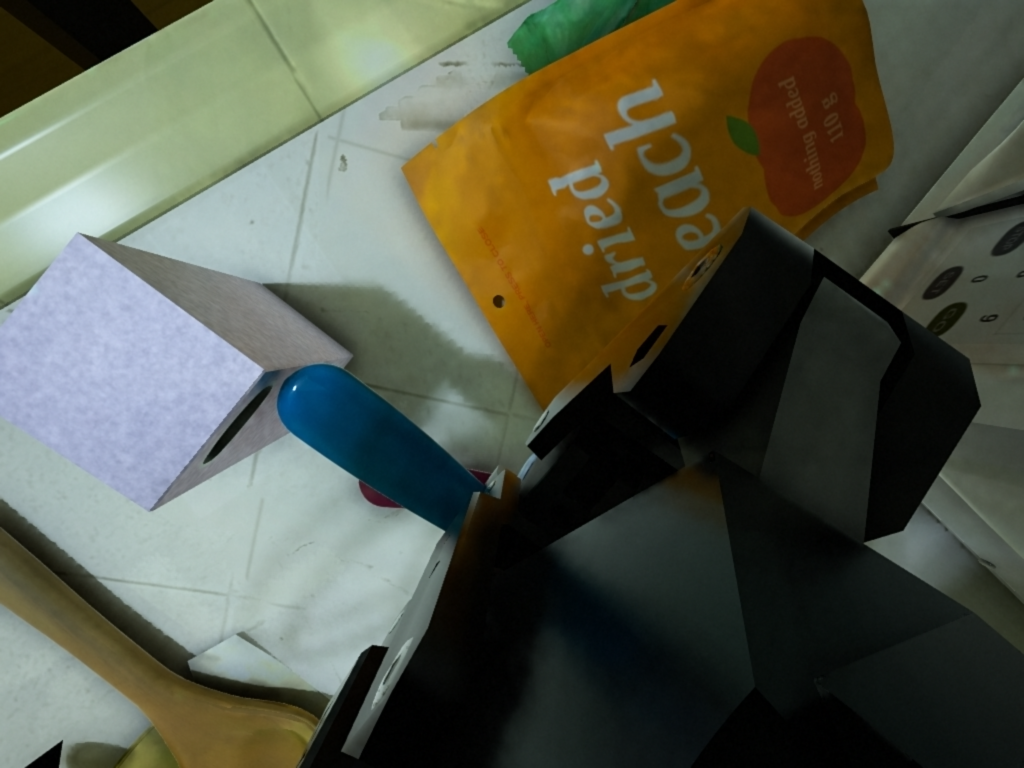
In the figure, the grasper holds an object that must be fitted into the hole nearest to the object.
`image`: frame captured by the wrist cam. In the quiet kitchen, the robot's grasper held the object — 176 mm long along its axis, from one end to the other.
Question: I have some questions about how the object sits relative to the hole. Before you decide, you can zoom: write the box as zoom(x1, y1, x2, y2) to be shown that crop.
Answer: zoom(120, 150, 530, 560)
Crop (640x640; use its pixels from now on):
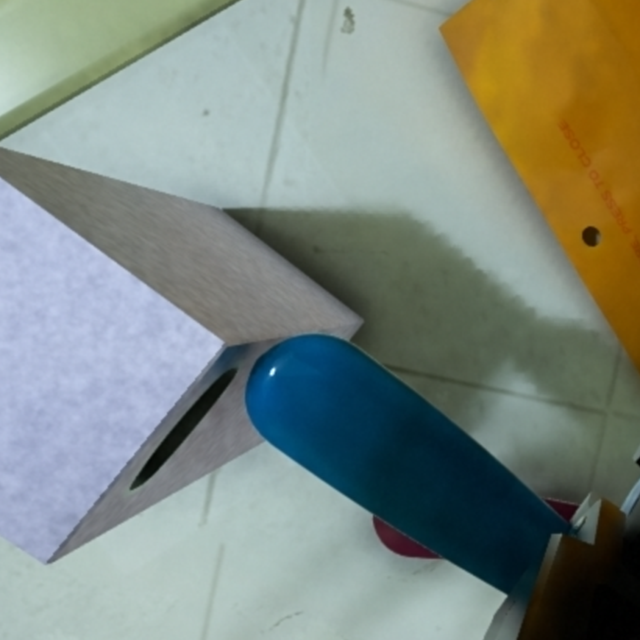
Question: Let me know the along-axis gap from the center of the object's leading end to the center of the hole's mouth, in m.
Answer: 0.003 m
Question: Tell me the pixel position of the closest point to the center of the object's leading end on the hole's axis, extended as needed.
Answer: [196, 437]
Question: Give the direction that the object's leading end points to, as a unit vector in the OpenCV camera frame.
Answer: [-0.76, -0.63, -0.18]
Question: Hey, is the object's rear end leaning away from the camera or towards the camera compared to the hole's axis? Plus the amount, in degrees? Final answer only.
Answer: away, 1°
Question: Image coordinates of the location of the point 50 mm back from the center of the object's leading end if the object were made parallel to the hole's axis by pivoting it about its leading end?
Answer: [489, 526]
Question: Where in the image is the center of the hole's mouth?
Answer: [184, 428]
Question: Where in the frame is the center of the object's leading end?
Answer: [260, 357]
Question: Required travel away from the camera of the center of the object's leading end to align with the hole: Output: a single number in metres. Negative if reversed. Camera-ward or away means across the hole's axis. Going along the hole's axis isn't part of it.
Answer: +0.007
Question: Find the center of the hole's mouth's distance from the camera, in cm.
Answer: 14.3 cm
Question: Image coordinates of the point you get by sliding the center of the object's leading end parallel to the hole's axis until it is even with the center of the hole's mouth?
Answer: [248, 348]
